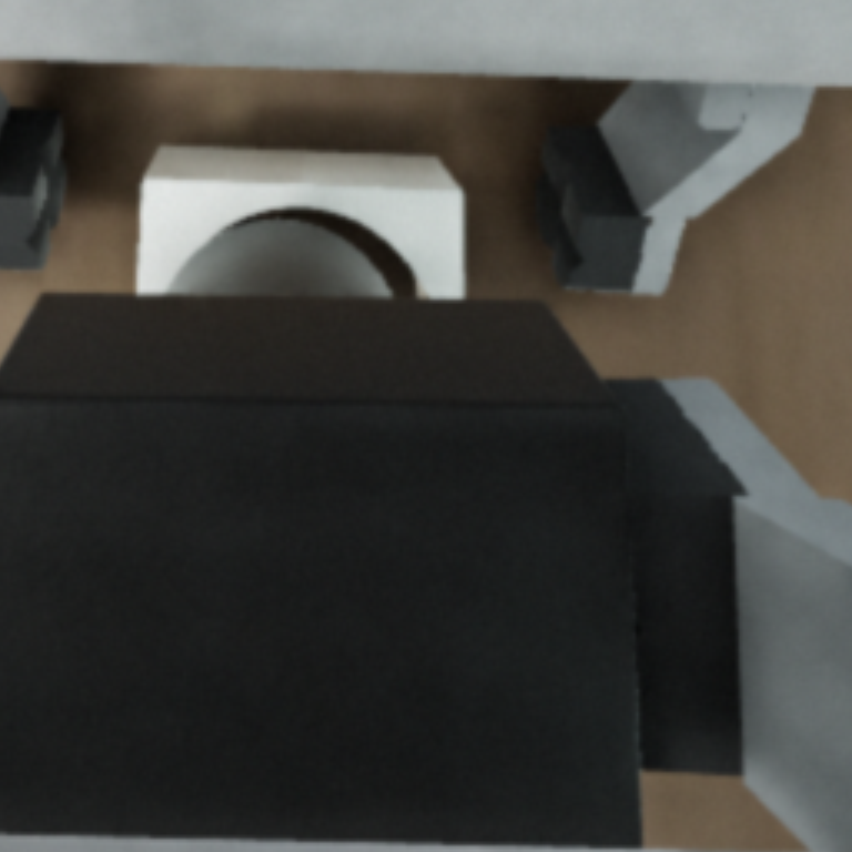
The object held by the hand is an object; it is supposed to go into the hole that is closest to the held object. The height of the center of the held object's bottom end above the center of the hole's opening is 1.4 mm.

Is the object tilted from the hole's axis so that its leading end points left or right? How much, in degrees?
0°

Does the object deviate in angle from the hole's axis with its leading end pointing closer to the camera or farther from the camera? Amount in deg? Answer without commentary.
1° closer

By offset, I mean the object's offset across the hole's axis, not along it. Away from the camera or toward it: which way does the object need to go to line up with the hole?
away

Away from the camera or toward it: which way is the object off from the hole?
toward

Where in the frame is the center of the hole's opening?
[298, 359]

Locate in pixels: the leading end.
[278, 351]

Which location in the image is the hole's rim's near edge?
[289, 207]

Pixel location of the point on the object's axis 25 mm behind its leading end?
[282, 464]

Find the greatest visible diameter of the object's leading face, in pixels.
274

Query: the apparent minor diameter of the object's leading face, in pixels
252

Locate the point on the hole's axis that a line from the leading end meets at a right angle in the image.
[298, 364]

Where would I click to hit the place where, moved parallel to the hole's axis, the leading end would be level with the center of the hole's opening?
[278, 346]

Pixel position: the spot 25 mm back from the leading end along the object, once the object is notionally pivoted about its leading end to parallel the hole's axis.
[282, 459]
